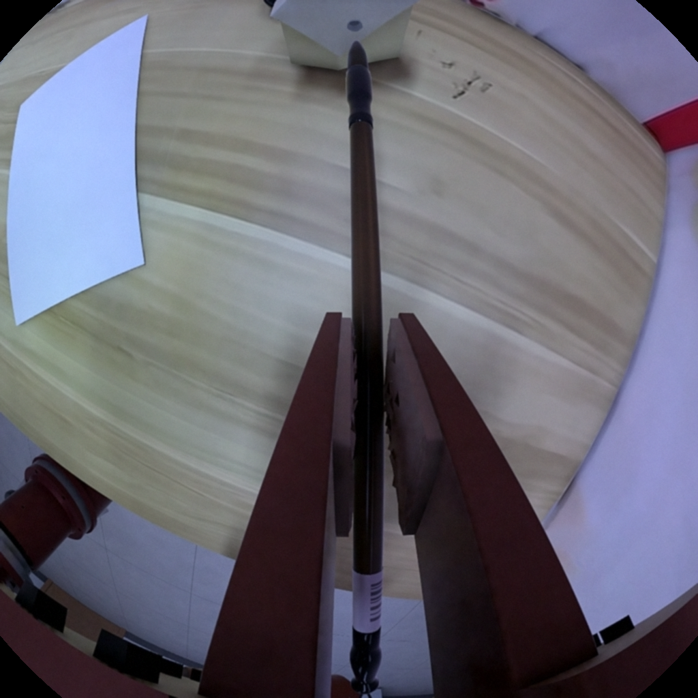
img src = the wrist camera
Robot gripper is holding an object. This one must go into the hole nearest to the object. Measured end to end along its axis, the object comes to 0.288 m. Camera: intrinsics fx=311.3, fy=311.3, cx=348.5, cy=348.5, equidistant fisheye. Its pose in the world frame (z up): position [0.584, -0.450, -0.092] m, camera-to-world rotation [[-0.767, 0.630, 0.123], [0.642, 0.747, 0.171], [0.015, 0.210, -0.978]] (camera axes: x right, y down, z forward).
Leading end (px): (356, 40)
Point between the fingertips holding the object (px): (368, 360)
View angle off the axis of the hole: 24 degrees
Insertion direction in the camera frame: [-0.05, -0.99, 0.12]
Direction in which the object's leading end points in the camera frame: [-0.01, -0.99, 0.14]
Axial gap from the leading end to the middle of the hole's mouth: 28.1 mm
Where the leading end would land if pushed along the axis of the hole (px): (353, 21)
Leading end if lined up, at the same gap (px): (358, 45)
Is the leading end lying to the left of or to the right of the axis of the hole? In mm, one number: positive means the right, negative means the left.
-0.5
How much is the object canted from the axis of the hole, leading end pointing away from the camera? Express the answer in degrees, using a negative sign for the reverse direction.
1
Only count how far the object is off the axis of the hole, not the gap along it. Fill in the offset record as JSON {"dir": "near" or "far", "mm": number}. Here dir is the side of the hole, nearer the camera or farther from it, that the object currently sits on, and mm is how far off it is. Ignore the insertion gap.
{"dir": "near", "mm": 3.1}
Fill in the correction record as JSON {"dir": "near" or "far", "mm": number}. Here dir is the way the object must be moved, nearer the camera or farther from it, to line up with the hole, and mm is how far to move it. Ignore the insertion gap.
{"dir": "far", "mm": 3.1}
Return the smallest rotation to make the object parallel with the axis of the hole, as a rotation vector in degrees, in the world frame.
[-1, 0, 2]
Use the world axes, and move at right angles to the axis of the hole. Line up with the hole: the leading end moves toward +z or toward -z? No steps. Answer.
-z
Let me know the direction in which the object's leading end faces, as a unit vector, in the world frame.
[-0.60, -0.72, -0.34]
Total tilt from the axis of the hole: 3 degrees
